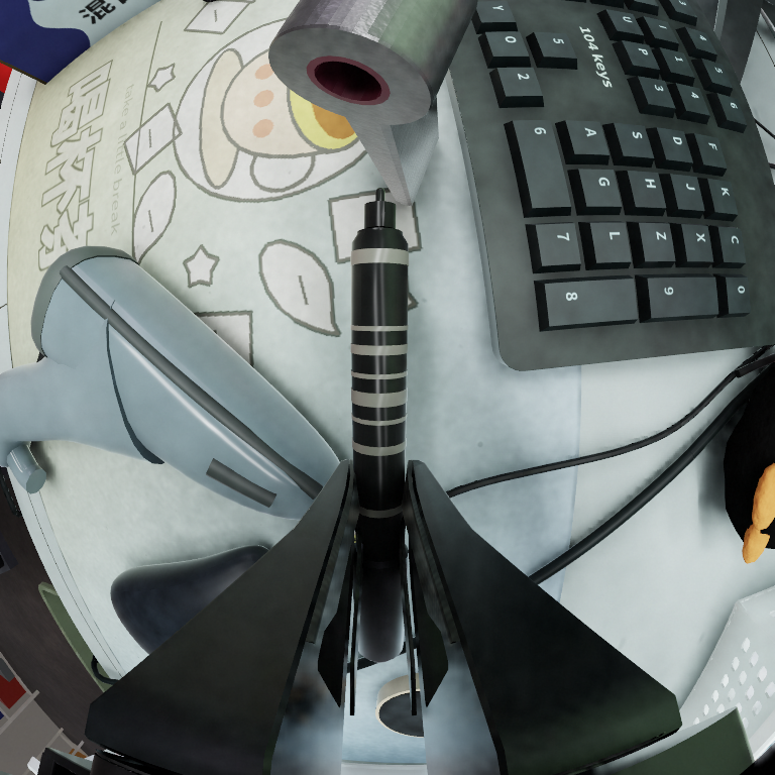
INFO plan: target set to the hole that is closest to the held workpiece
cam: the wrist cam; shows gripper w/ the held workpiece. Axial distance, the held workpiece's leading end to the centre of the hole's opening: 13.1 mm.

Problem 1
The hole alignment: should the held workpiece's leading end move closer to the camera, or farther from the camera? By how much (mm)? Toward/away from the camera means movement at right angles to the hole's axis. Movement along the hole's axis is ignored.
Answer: 16.7 mm closer

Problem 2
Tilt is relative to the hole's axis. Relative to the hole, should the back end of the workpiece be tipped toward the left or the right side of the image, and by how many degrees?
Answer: Toward the left side, 19 degrees

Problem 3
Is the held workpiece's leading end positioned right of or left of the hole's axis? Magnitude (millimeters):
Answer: 14.9 mm right

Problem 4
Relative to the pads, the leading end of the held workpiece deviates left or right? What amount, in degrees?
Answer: 0°

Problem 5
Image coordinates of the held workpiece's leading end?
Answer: (380, 187)

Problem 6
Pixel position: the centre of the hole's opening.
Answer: (347, 82)

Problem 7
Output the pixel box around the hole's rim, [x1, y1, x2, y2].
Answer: [314, 61, 381, 100]

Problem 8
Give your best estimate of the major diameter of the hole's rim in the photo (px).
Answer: 70

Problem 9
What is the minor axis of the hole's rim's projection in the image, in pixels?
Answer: 33

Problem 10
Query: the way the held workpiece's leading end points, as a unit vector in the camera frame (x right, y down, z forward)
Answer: [0.01, -0.98, -0.21]

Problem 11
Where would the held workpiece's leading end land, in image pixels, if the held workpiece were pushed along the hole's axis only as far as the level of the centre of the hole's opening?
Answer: (400, 139)
